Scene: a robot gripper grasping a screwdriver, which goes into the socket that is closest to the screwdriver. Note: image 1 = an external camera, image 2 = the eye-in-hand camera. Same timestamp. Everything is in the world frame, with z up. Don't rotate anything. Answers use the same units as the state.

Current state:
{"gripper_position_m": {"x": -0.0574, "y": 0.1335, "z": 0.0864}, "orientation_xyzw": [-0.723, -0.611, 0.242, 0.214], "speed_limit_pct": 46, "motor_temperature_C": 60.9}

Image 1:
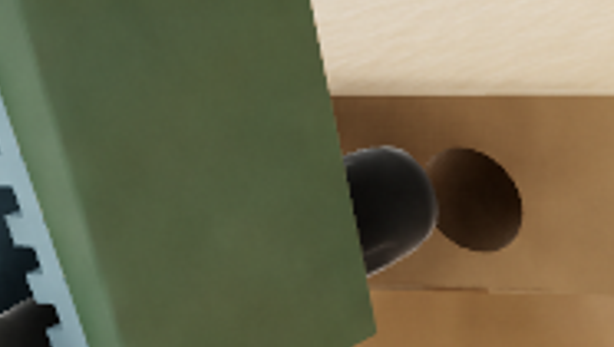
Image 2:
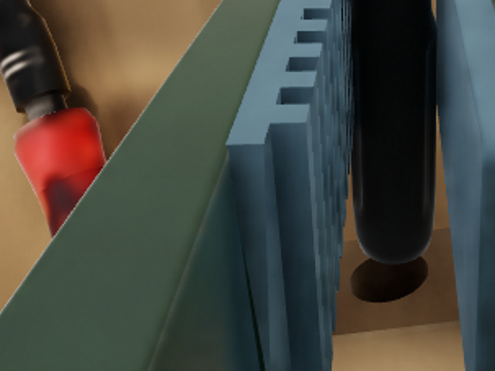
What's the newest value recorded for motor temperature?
60.9 C
